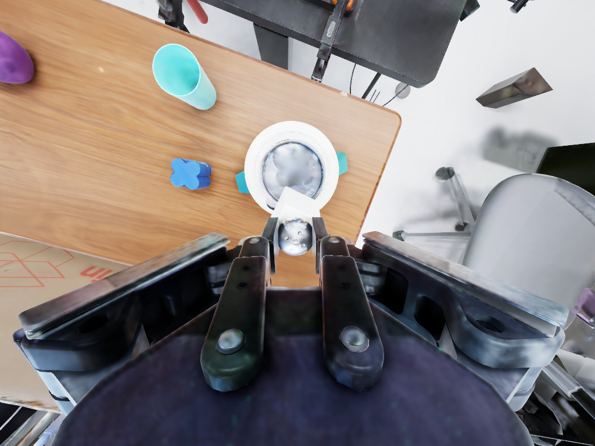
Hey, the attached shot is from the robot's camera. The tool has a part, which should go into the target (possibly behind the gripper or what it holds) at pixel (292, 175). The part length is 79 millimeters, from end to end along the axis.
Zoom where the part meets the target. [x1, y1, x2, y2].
[190, 100, 370, 280]
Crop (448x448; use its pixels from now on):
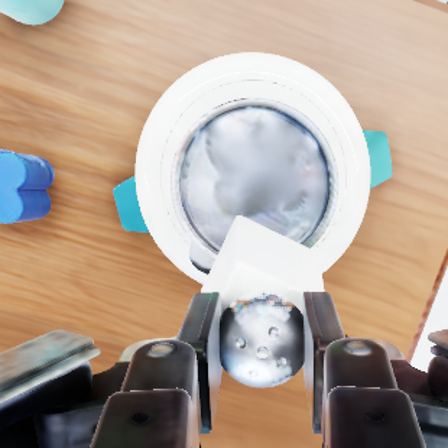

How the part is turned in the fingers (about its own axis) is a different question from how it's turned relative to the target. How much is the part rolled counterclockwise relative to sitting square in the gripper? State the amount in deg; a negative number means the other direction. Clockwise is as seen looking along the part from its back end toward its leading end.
-26

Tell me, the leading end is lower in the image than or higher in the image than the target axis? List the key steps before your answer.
Leading end at [259, 272], target at [255, 187]
Gap along the axis ≈ 2.8 mm
Pushed straight in, it lands at [259, 271]
Its miss has a component of 84.6 px toward the bottom of the picture
Scale that way ≈ 2.58 px/mm
Offset = 84.6 / 2.58 = 32.8 mm
Final answer: Lower

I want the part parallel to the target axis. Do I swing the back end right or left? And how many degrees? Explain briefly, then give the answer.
Leading end at [259, 272]
50 mm back along its center line: [260, 318]
If it were straight, that would be at [264, 299]
The difference has a component of 3.4 px left
At about 3.34 px/mm, that's 3.4 / 3.34 = 1.0 mm
Its back end leans asin(1.0 / 50) = 1° that way, so its leading end points right
Final answer: Right, 1°

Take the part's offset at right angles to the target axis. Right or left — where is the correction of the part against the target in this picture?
Left

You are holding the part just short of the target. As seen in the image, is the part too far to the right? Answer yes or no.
Yes

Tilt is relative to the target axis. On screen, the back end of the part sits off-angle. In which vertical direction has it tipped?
Down

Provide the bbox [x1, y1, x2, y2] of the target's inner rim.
[179, 107, 329, 261]

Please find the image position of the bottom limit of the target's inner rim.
[255, 262]

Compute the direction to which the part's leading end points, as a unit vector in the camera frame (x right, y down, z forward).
[-0.02, -0.33, 0.94]

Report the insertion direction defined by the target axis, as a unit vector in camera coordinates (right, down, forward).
[-0.04, -0.22, 0.97]

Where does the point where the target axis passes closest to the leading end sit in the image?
[255, 187]
